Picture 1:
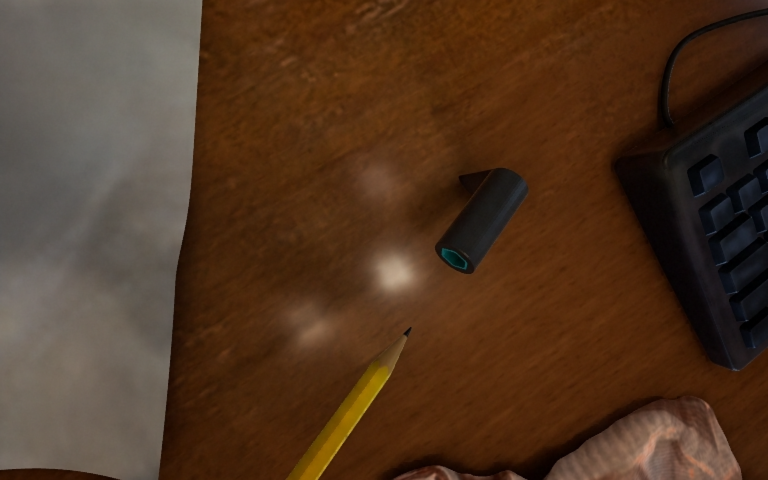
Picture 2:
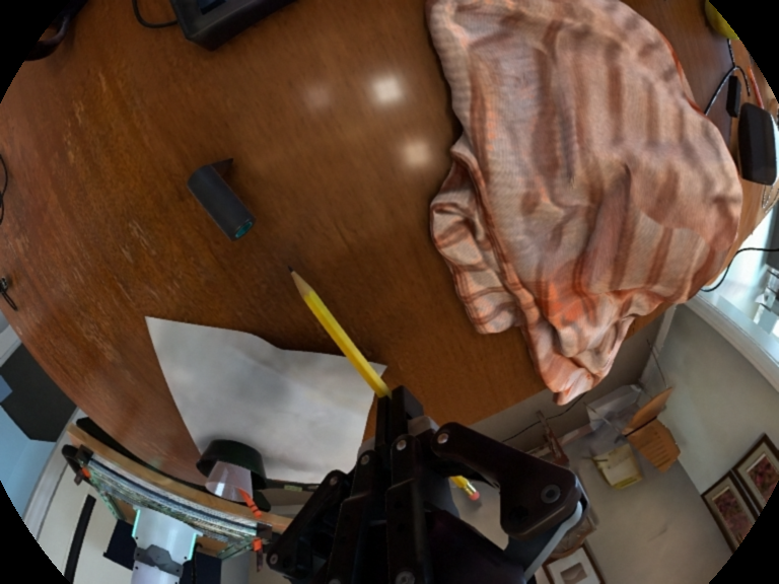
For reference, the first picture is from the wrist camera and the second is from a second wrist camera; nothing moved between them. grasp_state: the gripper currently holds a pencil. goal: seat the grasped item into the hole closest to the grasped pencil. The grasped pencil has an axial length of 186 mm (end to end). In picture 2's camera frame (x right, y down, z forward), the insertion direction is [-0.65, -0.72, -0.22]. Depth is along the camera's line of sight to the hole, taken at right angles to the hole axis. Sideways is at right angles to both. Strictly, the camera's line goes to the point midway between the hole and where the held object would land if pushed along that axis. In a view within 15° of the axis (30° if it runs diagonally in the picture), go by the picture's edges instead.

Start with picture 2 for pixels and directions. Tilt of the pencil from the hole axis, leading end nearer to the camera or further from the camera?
further
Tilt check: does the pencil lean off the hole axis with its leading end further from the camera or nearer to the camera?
further
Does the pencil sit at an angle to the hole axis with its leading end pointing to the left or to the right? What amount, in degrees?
right, 8°
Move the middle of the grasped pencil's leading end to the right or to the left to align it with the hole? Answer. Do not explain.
left
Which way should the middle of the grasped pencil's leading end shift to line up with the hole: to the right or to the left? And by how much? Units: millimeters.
left, 4.8 mm
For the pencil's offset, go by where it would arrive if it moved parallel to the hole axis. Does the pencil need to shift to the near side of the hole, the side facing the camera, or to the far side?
near
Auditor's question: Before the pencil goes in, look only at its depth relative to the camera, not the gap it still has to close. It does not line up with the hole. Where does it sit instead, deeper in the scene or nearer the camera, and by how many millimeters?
Deeper in the scene, 1.7 mm
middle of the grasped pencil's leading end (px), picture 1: [411, 327]
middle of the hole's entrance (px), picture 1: [454, 258]
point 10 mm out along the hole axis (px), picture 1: [439, 279]
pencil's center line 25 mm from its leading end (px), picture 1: [370, 384]
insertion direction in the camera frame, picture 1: [0.59, -0.73, 0.34]
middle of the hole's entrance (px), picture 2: [243, 229]
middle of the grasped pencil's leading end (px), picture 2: [287, 265]
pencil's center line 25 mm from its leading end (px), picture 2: [315, 304]
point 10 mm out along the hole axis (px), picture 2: [255, 243]
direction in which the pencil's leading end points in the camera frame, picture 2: [-0.58, -0.81, -0.08]
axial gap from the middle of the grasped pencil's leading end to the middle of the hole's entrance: 29.3 mm
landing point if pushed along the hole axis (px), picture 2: [251, 224]
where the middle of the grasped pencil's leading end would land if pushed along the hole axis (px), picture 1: [455, 265]
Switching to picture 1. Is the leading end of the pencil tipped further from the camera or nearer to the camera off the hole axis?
further
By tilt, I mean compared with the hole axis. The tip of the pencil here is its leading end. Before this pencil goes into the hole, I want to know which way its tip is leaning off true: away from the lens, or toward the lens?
Away from the lens
